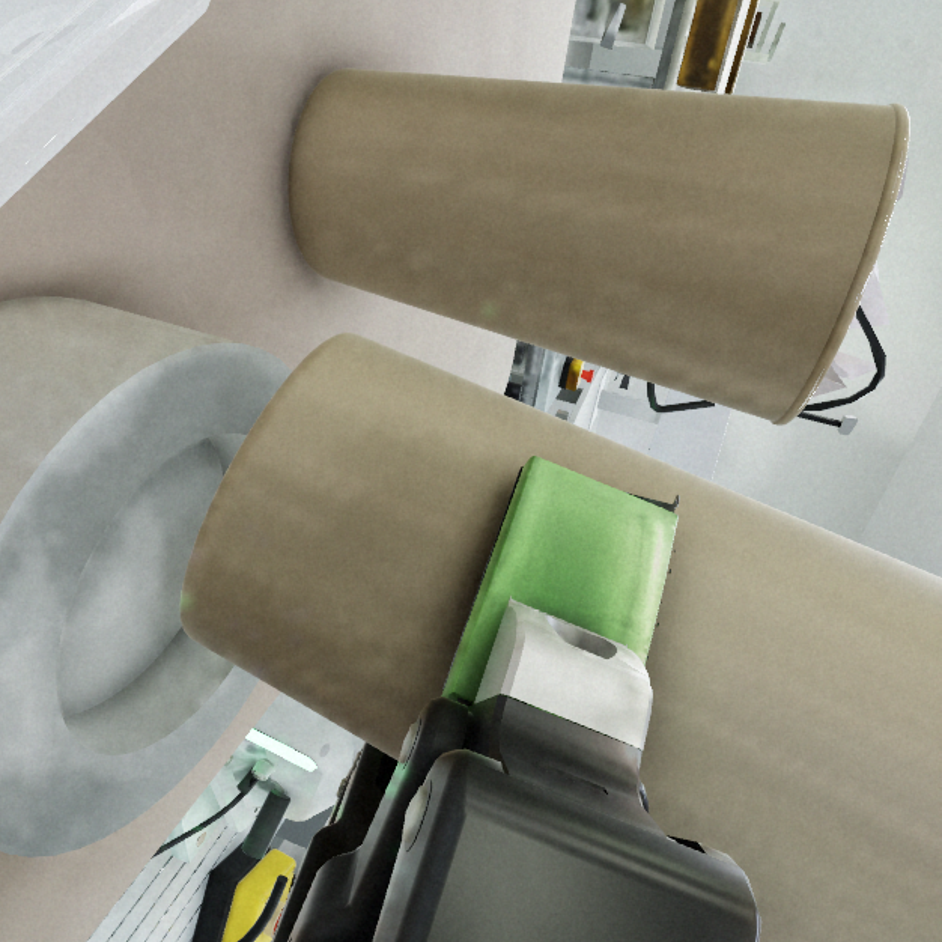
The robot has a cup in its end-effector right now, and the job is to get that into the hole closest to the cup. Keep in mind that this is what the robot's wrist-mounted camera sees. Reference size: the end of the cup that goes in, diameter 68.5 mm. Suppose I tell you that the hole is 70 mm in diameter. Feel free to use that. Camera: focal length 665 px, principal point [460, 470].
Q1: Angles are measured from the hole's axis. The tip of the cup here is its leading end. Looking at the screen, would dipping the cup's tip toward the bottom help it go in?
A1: Yes
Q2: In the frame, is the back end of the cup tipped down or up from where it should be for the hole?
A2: down
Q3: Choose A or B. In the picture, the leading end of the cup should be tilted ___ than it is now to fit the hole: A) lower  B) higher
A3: A
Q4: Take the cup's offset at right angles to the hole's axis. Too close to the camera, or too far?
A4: Too close.
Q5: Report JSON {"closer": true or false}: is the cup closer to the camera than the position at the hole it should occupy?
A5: {"closer": true}
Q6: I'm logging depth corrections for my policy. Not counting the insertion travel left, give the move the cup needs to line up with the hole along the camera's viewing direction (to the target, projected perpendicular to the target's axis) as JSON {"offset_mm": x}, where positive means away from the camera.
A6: {"offset_mm": 13.8}
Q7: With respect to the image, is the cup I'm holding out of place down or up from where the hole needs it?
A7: up
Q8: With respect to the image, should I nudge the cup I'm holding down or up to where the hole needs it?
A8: down
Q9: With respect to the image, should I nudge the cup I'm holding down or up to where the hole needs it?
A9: down
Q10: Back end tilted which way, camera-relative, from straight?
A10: Away from the camera.
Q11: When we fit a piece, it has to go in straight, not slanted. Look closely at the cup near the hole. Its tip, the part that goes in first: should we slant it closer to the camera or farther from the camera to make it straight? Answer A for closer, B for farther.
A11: B
